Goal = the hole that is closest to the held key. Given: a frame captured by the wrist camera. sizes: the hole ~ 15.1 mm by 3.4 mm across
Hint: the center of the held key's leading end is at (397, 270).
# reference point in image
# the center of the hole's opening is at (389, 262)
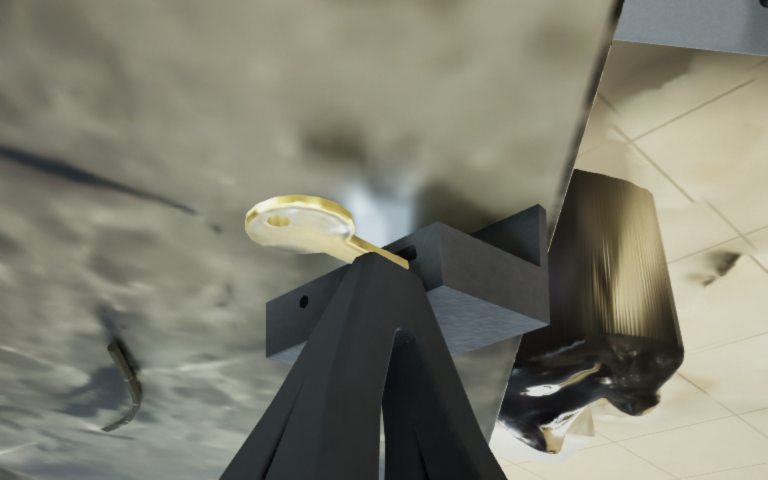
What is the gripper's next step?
Swing the held key's rear end 3 deg down in the image, pivoting on its leading end. Move the held key 1 mm up in the image and 9 mm away from the camera. Then guide it straight in.
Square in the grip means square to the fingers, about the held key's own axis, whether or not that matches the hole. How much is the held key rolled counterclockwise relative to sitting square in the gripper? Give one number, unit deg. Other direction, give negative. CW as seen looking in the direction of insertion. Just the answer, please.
0
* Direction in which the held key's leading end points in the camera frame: [0.69, 0.33, 0.65]
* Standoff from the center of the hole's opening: 5 mm
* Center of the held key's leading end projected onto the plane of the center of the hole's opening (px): (415, 276)
